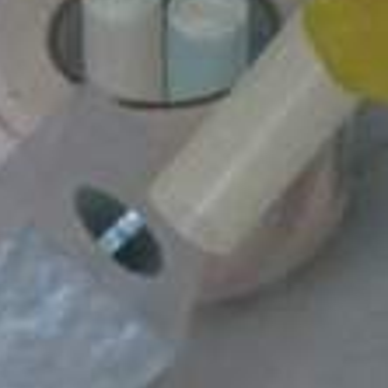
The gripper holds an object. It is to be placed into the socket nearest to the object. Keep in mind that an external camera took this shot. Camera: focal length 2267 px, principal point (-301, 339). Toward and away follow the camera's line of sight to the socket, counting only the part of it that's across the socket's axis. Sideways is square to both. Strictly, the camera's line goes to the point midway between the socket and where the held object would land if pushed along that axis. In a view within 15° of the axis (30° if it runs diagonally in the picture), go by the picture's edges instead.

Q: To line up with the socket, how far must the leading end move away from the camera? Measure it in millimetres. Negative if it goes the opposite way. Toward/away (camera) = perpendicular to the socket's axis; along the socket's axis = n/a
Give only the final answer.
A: -3

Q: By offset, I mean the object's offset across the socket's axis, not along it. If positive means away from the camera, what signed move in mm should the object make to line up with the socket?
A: -3 mm

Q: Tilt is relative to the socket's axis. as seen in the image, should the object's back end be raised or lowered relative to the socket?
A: it should be lowered.

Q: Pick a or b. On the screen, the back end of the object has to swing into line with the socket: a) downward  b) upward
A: a

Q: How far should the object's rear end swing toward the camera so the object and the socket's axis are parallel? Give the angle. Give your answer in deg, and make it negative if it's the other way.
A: 5

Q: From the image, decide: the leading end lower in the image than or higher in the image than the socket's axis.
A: lower
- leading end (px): (190, 221)
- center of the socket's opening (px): (119, 231)
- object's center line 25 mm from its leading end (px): (300, 90)
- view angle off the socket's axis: 66 degrees
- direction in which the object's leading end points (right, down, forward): [-0.52, 0.72, 0.46]
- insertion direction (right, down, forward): [-0.57, 0.61, 0.55]
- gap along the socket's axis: 8 mm
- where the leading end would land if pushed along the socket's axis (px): (154, 254)
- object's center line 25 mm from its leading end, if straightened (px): (313, 107)
